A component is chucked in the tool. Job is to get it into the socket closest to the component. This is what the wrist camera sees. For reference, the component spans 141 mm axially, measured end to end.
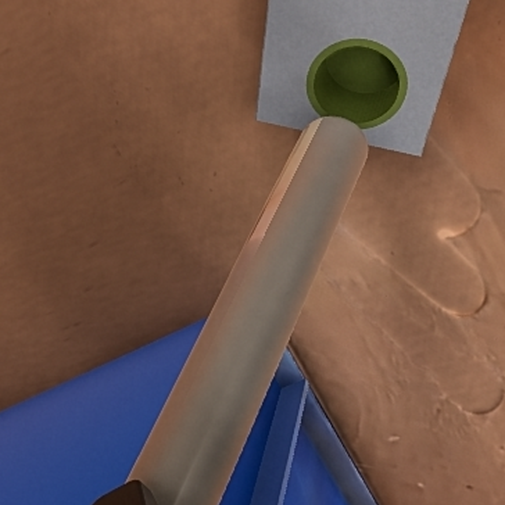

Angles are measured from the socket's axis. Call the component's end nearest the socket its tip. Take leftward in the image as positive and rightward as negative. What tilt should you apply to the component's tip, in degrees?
4°
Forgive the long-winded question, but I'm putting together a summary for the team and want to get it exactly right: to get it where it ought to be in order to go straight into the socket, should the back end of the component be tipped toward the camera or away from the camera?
Toward
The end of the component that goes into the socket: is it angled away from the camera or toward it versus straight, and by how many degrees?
Toward the camera, 5°
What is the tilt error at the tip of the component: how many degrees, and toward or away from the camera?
5° toward the camera
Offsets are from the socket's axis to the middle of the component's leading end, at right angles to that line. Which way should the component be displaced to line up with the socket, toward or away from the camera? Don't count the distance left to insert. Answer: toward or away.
toward
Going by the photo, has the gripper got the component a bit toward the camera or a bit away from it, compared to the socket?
A bit away from the camera, 1.7 mm.
